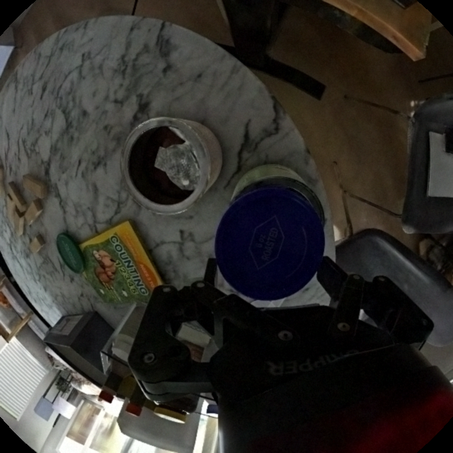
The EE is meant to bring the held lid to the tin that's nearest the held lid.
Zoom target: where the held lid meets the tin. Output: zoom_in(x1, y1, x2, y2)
zoom_in(210, 110, 410, 310)
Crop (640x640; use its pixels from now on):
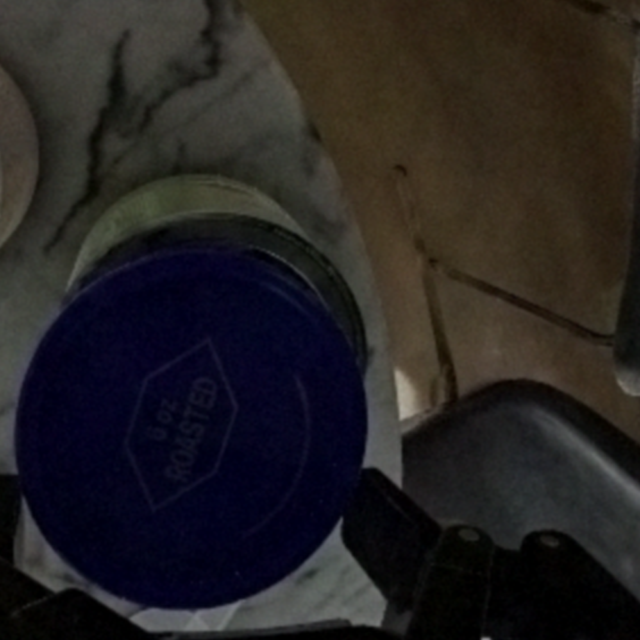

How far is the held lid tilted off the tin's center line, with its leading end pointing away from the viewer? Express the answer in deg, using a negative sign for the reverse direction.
19

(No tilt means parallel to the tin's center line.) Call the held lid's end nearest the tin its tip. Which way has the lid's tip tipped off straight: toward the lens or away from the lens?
Away from the lens, by 19°.

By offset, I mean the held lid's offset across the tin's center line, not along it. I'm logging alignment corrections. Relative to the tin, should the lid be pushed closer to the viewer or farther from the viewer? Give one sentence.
It should be pushed closer to the viewer.

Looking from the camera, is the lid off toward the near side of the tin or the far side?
Far side

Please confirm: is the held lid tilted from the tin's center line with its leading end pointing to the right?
No

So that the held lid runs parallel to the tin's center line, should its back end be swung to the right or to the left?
Left

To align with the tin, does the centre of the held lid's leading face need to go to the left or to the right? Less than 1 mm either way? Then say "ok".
Right

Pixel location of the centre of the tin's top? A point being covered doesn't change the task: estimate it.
(209, 374)

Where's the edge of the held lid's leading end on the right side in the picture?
(356, 403)

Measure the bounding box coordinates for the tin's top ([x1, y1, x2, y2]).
[47, 212, 368, 506]

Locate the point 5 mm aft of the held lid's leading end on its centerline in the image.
(202, 437)

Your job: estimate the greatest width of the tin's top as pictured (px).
323 px

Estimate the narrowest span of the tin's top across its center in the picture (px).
292 px

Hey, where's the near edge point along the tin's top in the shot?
(186, 212)

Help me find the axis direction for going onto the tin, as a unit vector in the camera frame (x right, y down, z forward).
[0.15, -0.42, 0.89]

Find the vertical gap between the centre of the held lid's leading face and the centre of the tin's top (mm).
18.0 mm

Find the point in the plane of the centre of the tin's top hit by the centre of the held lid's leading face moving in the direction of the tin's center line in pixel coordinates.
(193, 399)

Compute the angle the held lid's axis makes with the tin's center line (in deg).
24°
